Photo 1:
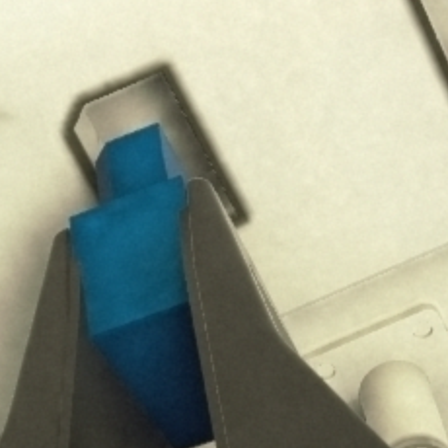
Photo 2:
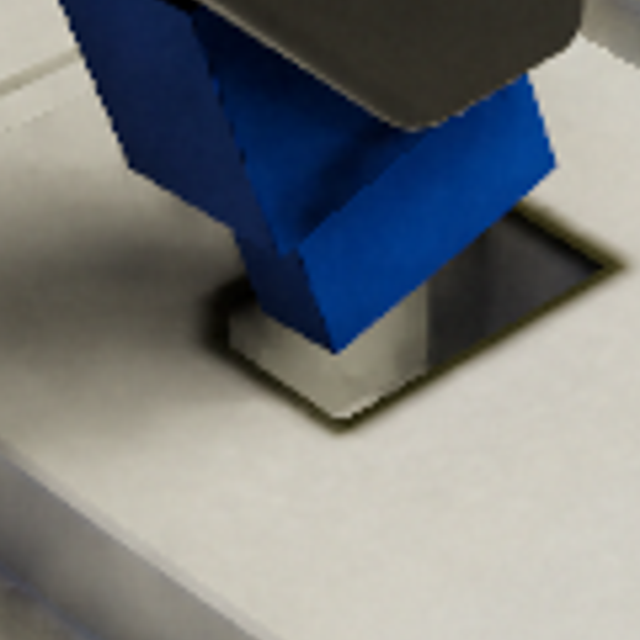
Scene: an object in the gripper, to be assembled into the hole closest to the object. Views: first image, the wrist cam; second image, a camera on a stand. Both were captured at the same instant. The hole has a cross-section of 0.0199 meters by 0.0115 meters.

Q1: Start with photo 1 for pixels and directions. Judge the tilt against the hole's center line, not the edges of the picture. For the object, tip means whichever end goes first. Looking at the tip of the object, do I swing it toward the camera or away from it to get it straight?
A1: Away

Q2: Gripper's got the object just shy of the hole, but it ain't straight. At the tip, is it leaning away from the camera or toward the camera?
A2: Toward

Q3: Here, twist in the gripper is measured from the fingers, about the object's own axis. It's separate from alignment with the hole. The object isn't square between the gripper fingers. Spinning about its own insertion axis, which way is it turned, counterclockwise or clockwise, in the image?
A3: clockwise
